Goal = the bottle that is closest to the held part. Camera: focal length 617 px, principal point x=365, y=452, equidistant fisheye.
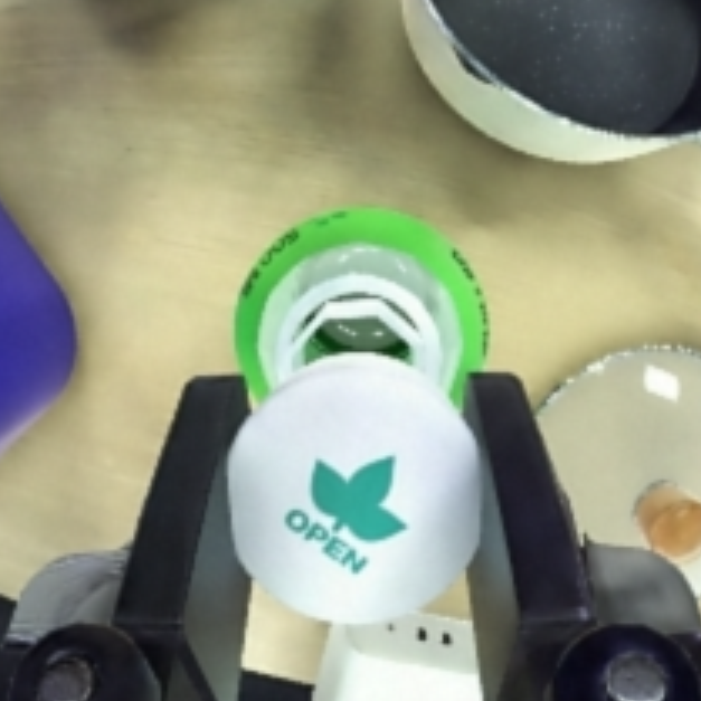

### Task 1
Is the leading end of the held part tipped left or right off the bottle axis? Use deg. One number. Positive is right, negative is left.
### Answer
0

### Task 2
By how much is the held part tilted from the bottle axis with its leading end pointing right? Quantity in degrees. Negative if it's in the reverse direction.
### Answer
0

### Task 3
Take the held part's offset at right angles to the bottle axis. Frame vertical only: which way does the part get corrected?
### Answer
Toward the top

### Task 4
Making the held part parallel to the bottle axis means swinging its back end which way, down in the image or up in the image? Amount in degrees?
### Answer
Down, 6 degrees

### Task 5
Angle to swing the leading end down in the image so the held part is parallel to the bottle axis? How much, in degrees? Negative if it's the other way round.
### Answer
-6
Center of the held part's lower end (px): x=358, y=460
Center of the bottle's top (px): x=355, y=378
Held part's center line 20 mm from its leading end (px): x=353, y=502
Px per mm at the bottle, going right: 6.1
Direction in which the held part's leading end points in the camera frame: [0.01, -0.21, 0.98]
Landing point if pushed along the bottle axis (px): x=360, y=423
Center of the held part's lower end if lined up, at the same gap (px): x=351, y=406
